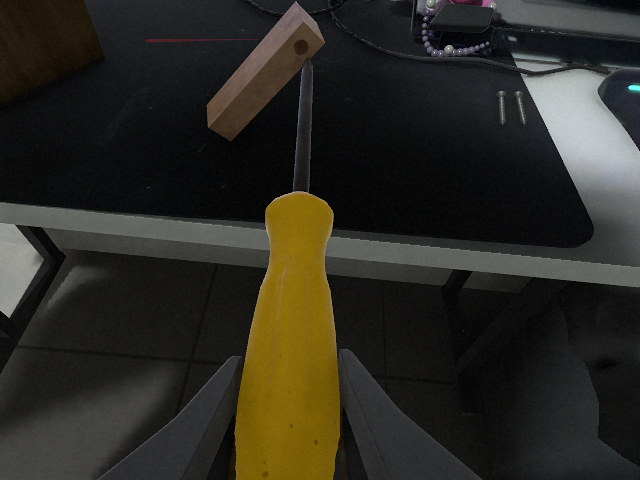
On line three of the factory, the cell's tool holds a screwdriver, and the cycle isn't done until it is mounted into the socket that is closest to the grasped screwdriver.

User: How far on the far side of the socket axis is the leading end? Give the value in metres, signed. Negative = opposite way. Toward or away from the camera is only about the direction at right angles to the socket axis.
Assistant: +0.0041
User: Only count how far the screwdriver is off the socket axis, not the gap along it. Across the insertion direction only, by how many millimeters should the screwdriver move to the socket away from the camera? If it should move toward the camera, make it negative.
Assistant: -4.1 mm
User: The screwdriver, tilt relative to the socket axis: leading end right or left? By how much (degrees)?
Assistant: 11° right
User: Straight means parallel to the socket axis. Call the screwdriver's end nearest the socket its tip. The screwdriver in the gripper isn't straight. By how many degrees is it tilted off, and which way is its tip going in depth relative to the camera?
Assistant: 4°, tip away from the camera
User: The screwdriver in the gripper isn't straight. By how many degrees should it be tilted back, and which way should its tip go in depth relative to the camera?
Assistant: 4°, tip toward the camera
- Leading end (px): (308, 57)
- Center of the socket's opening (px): (301, 47)
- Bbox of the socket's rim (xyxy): [293, 39, 308, 54]
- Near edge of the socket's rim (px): (298, 40)
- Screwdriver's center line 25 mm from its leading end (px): (306, 83)
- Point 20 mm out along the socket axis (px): (307, 66)
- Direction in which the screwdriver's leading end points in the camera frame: [0.01, -0.79, 0.61]
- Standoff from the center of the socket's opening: 0.0054 m
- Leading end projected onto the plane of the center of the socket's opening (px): (306, 52)
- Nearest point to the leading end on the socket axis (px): (302, 52)
